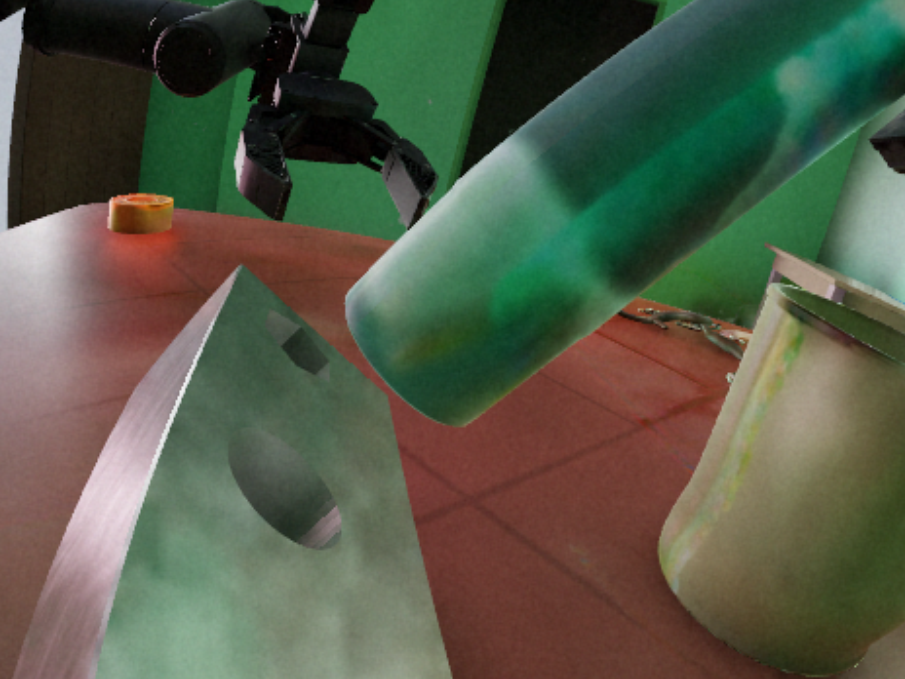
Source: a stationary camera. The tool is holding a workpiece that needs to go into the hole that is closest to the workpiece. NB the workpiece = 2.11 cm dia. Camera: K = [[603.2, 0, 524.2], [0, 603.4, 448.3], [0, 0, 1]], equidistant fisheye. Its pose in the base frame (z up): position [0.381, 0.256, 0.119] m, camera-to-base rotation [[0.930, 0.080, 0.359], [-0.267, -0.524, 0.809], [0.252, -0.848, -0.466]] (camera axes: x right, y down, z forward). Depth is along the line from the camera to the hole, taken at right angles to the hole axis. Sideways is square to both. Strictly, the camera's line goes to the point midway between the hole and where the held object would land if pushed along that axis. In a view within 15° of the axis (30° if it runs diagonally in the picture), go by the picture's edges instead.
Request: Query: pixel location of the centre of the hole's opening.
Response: (287, 486)

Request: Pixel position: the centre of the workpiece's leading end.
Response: (406, 359)

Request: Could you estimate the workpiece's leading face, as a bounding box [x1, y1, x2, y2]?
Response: [339, 293, 467, 431]

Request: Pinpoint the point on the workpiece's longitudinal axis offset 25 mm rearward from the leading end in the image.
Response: (583, 208)

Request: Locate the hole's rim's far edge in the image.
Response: (309, 464)

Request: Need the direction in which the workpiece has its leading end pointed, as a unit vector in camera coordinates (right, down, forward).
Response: [-0.76, 0.59, 0.28]

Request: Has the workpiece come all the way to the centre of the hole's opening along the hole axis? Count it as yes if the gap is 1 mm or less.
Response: no

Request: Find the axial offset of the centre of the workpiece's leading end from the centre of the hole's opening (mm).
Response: 28

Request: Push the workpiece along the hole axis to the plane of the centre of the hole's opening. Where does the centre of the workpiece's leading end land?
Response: (245, 512)

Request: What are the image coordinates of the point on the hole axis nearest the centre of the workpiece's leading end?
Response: (429, 355)

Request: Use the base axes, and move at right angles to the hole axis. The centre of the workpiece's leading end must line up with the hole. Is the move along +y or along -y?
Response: +y

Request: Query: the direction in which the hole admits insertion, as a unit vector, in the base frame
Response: [-0.61, 0.00, -0.79]

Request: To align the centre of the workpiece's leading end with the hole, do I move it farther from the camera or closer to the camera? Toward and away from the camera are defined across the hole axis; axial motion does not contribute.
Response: farther

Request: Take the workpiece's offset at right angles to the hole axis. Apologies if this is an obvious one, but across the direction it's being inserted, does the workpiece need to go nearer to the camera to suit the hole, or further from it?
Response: further

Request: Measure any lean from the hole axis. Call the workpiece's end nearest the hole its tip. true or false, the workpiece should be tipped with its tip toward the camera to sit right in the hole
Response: true

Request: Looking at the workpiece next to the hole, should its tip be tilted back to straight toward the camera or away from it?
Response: Its tip should be tilted back toward the camera.

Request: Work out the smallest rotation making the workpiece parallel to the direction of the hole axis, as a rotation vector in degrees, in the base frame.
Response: [-6, 3, 4]
